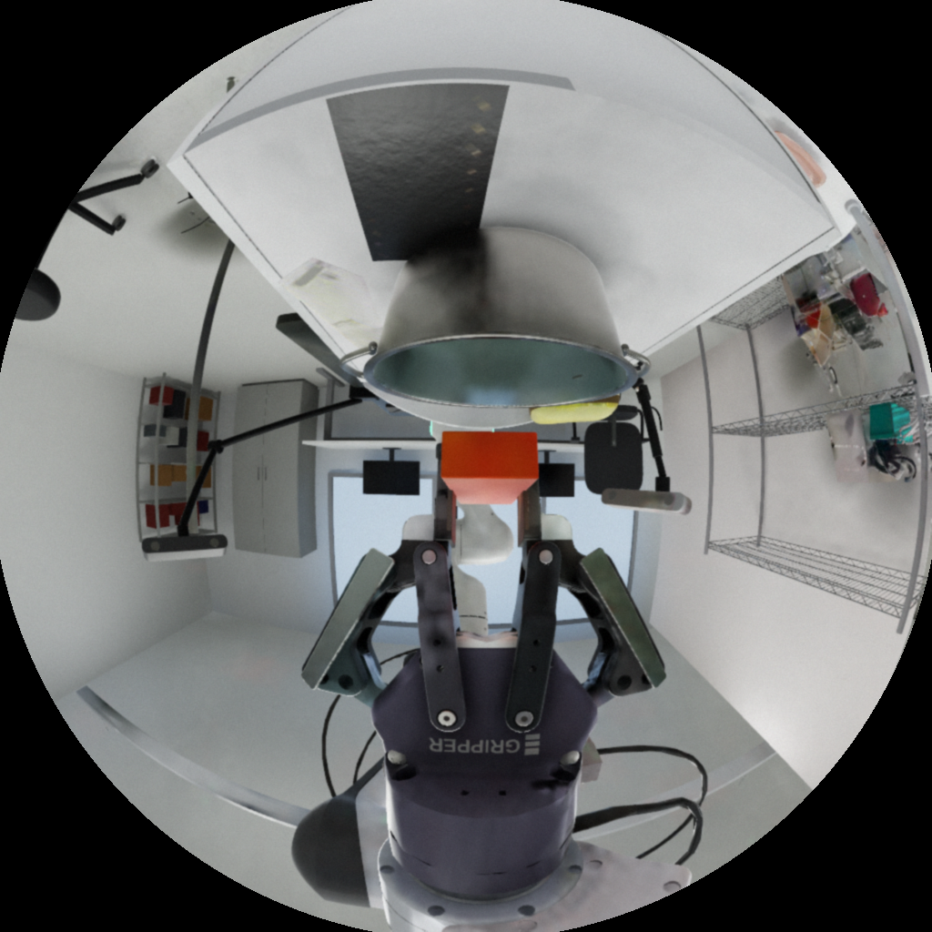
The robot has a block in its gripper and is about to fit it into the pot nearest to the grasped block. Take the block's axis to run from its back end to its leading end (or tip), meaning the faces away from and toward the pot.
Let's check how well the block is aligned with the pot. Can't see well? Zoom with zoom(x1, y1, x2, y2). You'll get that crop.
zoom(140, 130, 670, 660)
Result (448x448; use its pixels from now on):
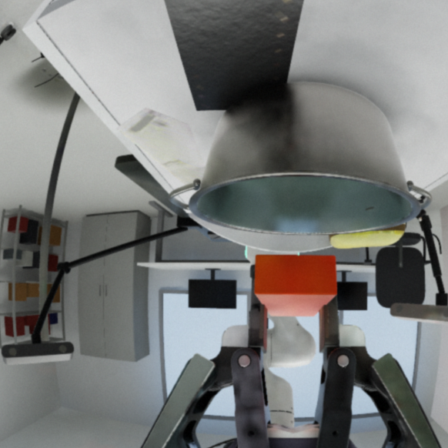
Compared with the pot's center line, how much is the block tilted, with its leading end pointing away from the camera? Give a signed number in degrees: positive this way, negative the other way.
11
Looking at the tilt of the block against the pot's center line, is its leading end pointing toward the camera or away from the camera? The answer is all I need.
Away
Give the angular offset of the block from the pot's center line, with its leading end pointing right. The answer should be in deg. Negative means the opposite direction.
-1
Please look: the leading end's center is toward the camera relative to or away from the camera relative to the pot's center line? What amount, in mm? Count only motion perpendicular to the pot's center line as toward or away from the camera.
Toward, 7.0 mm
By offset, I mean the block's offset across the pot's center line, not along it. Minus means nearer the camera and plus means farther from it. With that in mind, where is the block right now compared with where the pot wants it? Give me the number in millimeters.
-7.0 mm
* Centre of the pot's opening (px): (304, 214)
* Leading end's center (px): (293, 280)
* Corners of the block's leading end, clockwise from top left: (255, 253), (336, 254), (314, 294), (270, 294)
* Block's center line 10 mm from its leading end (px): (293, 299)
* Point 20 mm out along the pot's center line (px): (304, 250)
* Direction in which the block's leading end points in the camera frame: [0.02, -0.98, 0.20]
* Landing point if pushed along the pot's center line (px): (294, 211)
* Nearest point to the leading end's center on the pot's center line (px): (303, 280)
